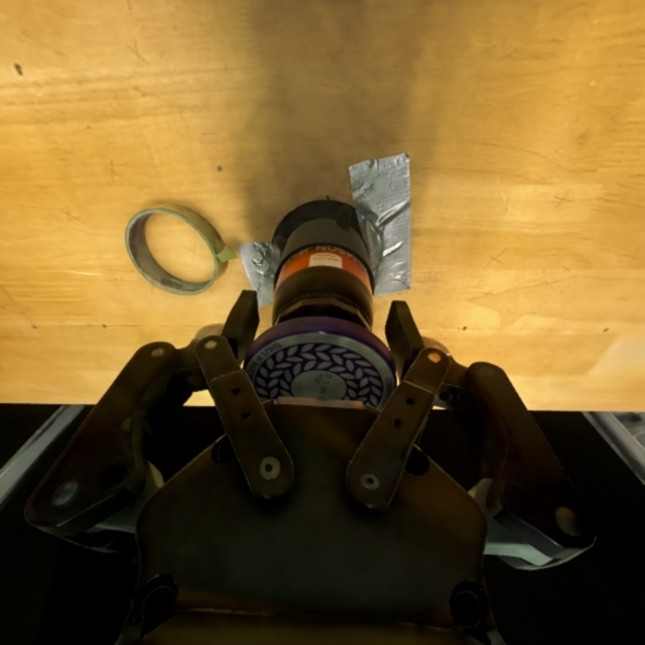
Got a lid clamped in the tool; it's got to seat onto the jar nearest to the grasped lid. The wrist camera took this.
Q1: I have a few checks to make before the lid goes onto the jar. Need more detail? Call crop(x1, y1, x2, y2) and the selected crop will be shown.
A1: crop(130, 200, 430, 500)
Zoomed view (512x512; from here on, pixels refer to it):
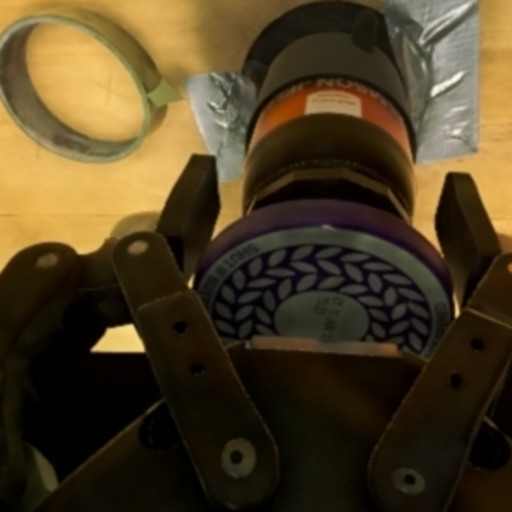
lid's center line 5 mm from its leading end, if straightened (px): [321, 319]
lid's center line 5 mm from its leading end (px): [321, 319]
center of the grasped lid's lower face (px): [322, 304]
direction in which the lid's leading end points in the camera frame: [0.03, -0.58, 0.82]
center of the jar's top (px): [326, 251]

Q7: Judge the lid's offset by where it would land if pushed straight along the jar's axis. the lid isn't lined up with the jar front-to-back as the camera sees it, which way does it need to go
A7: back, away from the camera

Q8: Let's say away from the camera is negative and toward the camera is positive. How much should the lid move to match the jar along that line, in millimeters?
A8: -14 mm
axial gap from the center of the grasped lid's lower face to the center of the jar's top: 37 mm
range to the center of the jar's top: 16.0 cm
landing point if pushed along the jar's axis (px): [326, 219]
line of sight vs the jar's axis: 41°
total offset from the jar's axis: 14 mm
